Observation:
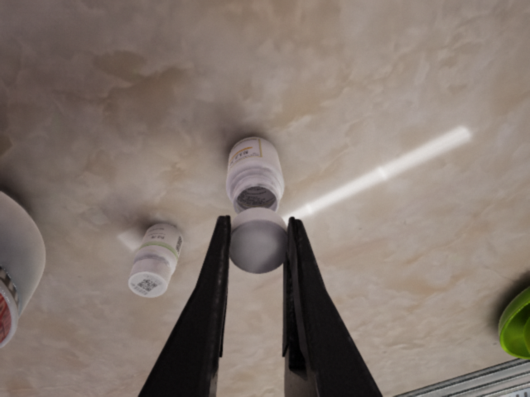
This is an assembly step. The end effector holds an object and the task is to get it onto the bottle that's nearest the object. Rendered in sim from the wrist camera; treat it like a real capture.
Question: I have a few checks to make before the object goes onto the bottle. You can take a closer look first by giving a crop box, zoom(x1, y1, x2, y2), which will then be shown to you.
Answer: zoom(210, 160, 350, 300)
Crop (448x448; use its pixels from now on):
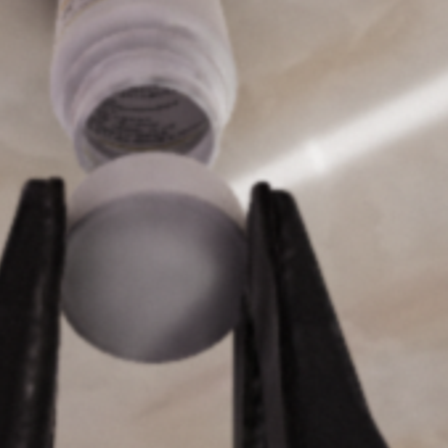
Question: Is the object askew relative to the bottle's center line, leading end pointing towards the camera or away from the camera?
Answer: away
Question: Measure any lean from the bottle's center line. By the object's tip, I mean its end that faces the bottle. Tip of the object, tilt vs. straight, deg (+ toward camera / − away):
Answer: -10°
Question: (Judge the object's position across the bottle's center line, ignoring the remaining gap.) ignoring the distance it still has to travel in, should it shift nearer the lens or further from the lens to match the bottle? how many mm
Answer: nearer the lens, 5.3 mm
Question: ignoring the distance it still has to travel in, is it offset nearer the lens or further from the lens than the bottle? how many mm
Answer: further from the lens, 5.3 mm
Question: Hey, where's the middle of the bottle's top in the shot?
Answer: [147, 143]
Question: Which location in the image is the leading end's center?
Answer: [152, 237]
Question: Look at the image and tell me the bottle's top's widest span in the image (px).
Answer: 147
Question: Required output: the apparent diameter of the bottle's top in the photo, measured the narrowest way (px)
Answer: 122
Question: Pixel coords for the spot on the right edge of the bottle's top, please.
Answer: [221, 138]
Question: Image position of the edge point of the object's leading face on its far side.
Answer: [157, 317]
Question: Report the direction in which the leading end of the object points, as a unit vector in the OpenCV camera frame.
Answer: [-0.05, -0.37, 0.93]
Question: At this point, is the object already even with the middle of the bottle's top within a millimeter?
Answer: no
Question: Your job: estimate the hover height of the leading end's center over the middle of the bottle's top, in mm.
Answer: 18.2
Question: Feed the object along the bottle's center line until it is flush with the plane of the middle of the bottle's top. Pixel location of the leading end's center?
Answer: [148, 169]
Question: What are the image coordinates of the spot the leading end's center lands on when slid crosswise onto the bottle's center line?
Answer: [151, 209]
